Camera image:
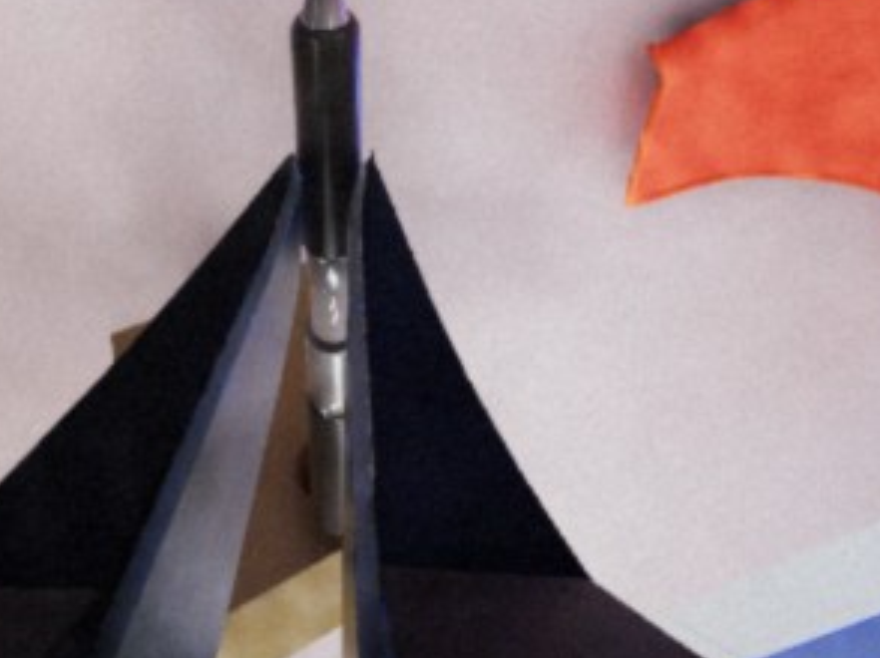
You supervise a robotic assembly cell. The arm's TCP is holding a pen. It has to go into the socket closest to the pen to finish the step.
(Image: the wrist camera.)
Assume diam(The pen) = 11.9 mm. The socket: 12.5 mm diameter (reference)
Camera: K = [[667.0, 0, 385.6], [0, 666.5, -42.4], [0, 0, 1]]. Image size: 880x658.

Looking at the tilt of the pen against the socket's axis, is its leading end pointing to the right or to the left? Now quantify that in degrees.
Right, 1°

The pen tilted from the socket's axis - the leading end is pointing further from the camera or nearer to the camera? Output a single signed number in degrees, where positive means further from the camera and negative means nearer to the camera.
0

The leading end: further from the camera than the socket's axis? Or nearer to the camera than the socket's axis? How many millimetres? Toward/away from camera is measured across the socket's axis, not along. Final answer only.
Nearer, 8.1 mm

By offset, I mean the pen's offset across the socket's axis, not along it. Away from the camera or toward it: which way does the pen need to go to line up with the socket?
away
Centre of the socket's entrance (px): [326, 466]
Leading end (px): [340, 505]
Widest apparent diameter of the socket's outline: 62 px
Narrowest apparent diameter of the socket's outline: 55 px
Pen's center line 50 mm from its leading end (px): [335, 351]
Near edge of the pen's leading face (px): [341, 539]
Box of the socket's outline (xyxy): [298, 436, 354, 498]
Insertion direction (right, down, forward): [-0.02, 0.91, 0.42]
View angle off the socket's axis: 28°
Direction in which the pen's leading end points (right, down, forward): [-0.01, 0.91, 0.42]
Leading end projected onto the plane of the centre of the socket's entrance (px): [340, 507]
